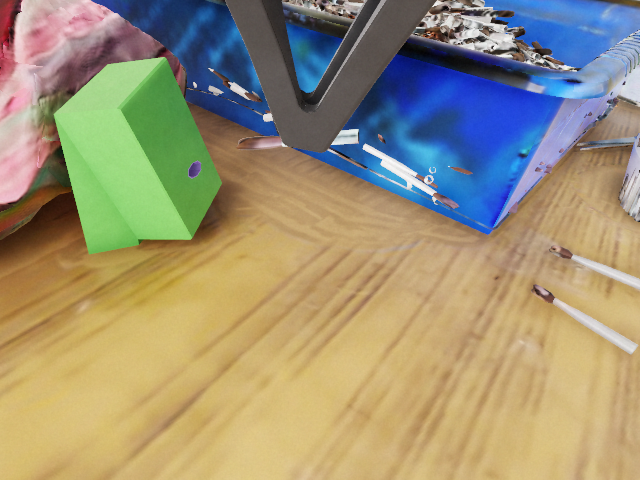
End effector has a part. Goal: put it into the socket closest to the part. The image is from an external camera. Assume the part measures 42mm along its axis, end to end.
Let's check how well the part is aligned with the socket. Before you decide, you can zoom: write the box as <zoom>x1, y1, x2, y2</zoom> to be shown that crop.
<zoom>180, 80, 330, 230</zoom>
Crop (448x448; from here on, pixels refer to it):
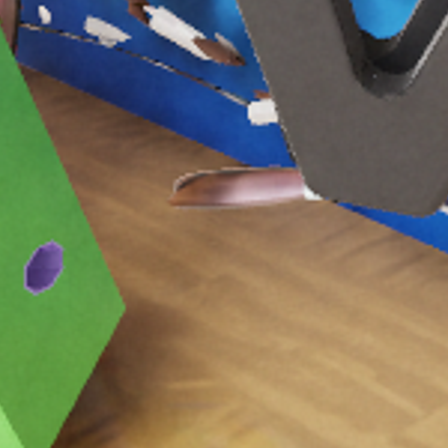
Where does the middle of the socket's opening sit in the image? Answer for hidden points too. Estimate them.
[44, 267]
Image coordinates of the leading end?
[168, 191]
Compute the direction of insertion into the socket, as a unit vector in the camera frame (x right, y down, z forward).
[-0.96, 0.00, 0.29]
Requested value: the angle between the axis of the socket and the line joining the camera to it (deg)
58
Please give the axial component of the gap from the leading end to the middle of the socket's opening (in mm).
16.8
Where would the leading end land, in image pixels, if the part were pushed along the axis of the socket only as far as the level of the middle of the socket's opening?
[39, 199]
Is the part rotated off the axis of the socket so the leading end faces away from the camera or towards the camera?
towards
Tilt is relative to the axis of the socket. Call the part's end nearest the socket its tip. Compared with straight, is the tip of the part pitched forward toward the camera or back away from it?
The tip is pitched forward toward the camera.
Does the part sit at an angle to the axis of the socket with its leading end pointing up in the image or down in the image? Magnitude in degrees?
0 degrees
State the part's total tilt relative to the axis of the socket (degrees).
5
